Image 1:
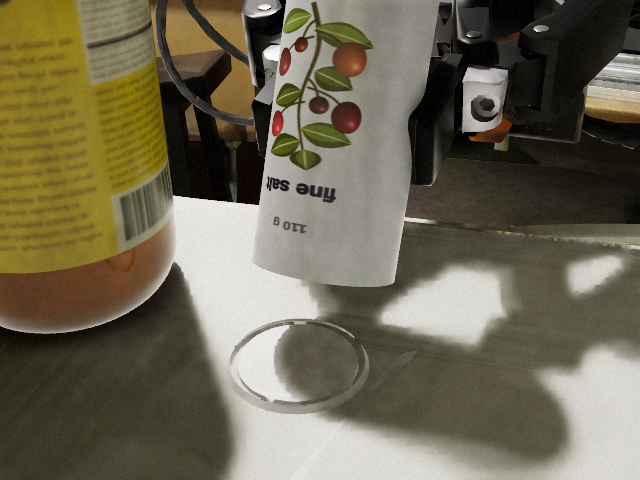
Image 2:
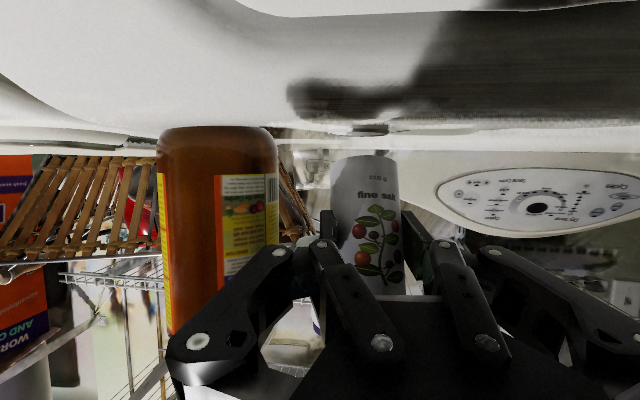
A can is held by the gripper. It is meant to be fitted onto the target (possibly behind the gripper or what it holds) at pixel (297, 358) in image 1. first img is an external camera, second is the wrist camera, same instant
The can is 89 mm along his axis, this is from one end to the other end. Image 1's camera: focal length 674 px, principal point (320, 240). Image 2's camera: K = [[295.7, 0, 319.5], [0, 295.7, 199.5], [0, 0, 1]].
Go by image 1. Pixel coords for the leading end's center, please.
(323, 269)
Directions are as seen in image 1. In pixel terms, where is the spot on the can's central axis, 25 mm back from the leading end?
(336, 181)
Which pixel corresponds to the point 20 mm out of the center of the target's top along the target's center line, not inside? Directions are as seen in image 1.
(295, 299)
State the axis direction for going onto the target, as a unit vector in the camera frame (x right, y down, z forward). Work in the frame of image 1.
[0.01, 0.87, 0.49]
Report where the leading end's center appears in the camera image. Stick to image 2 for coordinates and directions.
(363, 168)
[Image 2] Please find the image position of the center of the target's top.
(357, 134)
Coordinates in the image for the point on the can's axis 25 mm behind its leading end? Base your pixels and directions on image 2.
(364, 208)
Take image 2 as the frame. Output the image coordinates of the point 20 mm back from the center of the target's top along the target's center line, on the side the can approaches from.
(356, 165)
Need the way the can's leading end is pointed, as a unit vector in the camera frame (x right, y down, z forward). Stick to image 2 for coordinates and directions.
[0.00, -0.97, 0.26]
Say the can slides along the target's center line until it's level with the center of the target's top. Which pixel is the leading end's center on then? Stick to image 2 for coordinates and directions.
(364, 132)
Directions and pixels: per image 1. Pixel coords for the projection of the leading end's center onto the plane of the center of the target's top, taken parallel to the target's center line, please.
(323, 331)
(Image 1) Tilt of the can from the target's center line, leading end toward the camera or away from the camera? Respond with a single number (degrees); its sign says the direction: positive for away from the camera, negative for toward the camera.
-21
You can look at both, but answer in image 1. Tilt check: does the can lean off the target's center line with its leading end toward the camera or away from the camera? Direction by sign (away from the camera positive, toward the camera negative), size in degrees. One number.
-21
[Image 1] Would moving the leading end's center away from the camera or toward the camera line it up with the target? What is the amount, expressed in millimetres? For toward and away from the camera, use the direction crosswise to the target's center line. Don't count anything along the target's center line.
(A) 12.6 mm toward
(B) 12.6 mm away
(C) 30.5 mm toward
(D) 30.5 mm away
A
